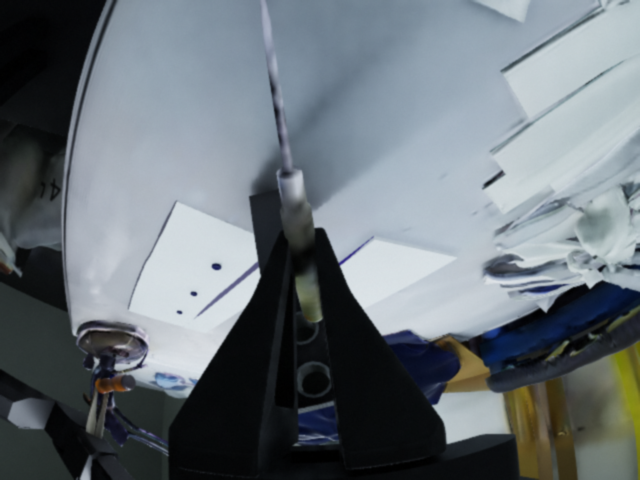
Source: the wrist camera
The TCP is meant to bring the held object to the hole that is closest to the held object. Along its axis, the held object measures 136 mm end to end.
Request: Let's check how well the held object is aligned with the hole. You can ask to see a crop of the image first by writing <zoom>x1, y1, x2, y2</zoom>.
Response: <zoom>250, 250, 350, 350</zoom>
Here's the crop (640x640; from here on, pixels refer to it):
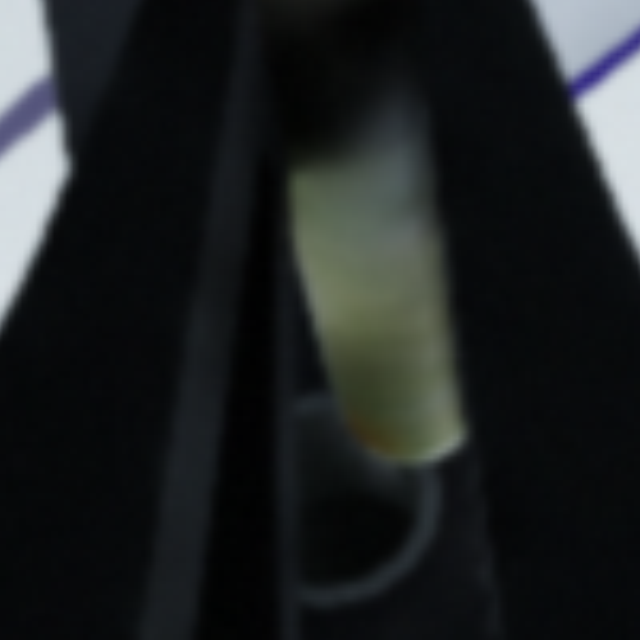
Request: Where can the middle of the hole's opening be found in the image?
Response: (323, 497)
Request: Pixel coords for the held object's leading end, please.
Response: (414, 420)
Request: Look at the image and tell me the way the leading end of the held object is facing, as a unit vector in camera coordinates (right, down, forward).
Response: [0.07, 0.66, 0.74]
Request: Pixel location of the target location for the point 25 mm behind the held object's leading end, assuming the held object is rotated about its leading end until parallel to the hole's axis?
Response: (388, 289)
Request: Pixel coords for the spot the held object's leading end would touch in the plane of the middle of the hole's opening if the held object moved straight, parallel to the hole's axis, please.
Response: (415, 426)
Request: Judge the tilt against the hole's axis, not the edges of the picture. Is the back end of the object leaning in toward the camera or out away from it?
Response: away
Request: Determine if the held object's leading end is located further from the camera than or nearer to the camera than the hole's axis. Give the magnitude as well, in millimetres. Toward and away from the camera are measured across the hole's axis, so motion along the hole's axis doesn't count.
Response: 3.8 mm further
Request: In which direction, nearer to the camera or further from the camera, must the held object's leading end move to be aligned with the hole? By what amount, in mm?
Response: 3.8 mm nearer
